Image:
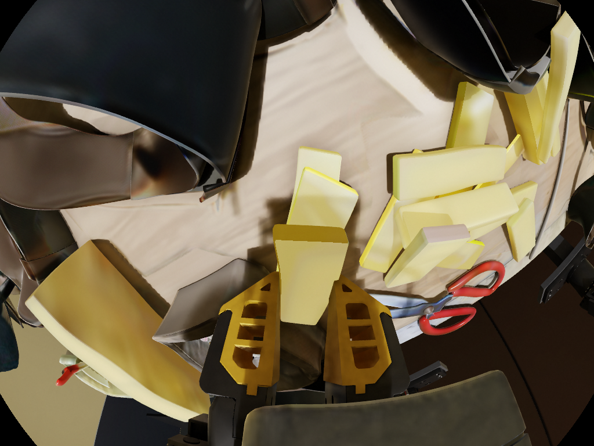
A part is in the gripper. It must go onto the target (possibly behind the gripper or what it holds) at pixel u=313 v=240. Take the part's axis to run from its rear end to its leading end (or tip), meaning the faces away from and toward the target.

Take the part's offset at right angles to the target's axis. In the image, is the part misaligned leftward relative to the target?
Yes
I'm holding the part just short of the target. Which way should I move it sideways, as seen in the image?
Right.
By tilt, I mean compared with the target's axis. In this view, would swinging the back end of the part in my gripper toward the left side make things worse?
Yes
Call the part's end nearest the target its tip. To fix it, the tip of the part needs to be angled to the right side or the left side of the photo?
It needs to be angled to the left side.
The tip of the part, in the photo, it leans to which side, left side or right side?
right
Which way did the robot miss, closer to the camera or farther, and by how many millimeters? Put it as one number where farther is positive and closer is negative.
+20.2 mm
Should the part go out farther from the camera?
No
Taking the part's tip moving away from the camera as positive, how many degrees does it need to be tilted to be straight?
13°
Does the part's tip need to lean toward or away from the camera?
It needs to lean away from the camera.
